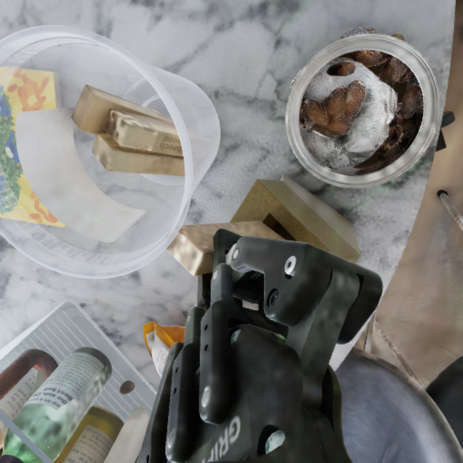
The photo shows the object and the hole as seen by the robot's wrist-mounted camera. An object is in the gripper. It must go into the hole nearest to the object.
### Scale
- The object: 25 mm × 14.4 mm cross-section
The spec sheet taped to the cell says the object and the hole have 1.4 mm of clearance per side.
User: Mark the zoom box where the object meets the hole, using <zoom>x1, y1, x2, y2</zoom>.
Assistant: <zoom>150, 160, 330, 340</zoom>
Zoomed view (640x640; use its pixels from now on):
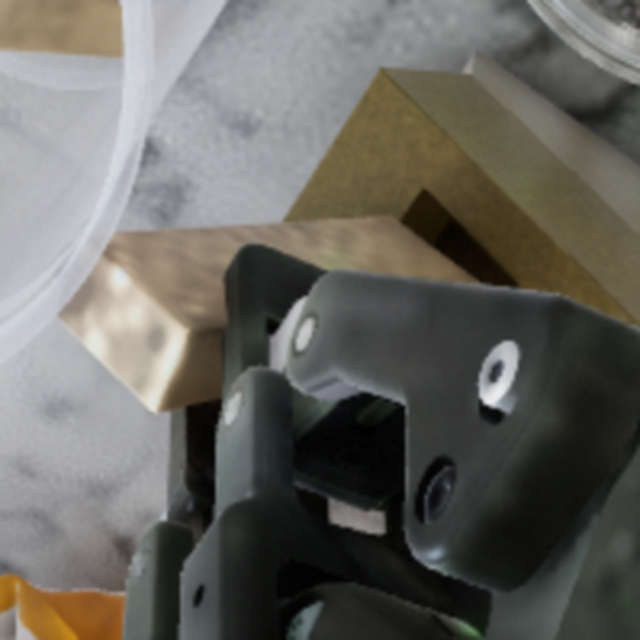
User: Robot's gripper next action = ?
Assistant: Turn the object 10 degrees clockwise, as seen from its rear end. Move the object 2 mm up in the image and 2 mm toward the camera. Then slide it straight in.
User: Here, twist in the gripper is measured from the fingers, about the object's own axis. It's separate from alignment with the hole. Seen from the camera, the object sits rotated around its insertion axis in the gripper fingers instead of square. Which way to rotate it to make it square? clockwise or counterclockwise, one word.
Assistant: clockwise
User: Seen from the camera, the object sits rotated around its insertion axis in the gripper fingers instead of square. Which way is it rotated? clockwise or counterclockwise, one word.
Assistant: counterclockwise
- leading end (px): (423, 284)
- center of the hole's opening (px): (446, 271)
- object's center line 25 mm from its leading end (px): (336, 295)
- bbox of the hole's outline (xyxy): [375, 186, 523, 358]
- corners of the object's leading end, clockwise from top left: (390, 214), (491, 288), (456, 356), (359, 279)
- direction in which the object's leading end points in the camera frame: [0.65, -0.06, 0.76]
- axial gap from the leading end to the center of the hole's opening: 5 mm
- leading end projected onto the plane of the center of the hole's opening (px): (437, 282)
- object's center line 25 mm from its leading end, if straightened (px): (336, 295)
